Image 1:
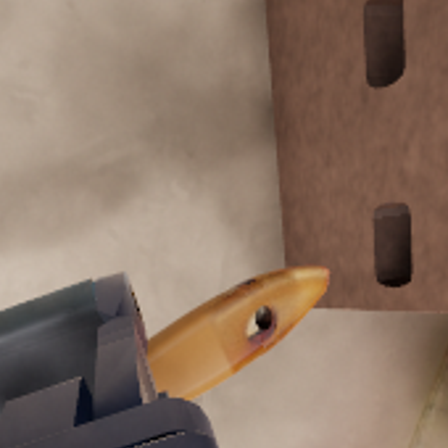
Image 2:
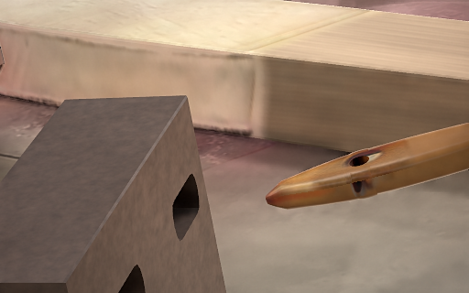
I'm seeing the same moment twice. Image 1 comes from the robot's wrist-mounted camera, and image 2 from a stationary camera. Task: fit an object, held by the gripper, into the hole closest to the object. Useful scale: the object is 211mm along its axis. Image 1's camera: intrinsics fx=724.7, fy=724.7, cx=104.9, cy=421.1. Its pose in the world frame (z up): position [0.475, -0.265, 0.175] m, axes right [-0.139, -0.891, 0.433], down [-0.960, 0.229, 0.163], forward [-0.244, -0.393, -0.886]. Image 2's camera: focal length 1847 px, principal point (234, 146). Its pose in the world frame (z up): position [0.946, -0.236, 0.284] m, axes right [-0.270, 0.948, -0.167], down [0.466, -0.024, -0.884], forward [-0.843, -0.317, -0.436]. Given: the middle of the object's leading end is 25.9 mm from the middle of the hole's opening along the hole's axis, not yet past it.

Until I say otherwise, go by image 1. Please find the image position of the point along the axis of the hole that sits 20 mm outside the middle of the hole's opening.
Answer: (341, 254)
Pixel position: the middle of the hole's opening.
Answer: (392, 245)
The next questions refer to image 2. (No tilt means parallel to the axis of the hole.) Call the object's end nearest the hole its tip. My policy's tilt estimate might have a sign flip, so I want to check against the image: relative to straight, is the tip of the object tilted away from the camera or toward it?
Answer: The tip is tilted toward the camera.
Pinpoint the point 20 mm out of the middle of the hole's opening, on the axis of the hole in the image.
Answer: (245, 206)
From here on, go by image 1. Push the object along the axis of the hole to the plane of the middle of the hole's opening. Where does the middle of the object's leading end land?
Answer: (392, 258)
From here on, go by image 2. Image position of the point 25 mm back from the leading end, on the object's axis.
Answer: (342, 179)
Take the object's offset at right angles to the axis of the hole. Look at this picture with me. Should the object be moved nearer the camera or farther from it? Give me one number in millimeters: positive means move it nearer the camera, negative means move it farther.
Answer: +3.5 mm
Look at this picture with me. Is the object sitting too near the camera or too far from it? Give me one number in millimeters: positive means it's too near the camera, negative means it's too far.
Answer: -3.5 mm
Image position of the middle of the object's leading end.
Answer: (266, 199)
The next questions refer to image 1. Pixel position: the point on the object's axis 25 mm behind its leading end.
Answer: (268, 307)
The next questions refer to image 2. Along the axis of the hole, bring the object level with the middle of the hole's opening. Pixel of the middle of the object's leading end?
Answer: (189, 201)
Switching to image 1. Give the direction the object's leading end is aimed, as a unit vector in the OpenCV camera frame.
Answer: [0.76, -0.48, 0.44]
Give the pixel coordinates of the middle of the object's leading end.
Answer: (326, 271)
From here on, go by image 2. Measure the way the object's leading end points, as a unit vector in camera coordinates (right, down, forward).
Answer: [-0.95, 0.26, 0.15]
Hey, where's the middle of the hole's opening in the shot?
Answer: (186, 206)
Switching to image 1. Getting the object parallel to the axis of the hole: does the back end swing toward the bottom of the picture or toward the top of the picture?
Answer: Up
